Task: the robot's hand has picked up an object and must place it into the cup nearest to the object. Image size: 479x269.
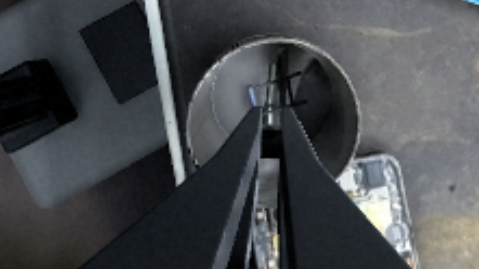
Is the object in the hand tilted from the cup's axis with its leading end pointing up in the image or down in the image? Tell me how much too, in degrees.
Can't tell exactly from this view: somewhere between 9 degrees up and 25 degrees down. I'd look again from closer, or from another side.

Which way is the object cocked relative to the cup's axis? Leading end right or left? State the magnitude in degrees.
Can't tell exactly from this view: somewhere between 10 degrees left and 24 degrees right. A closer look or another angle would help.

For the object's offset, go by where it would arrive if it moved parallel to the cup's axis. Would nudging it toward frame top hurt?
No
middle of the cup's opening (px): (274, 123)
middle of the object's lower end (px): (270, 138)
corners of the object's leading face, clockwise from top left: (259, 123), (283, 124), (281, 153), (258, 151)
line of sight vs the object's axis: 17 degrees

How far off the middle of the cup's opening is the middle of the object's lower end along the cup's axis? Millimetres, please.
Can't tell exactly from nearly end-on: about 0 to 11 mm. A side view would settle it.
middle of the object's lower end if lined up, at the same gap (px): (274, 127)
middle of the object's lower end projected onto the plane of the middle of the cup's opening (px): (270, 133)
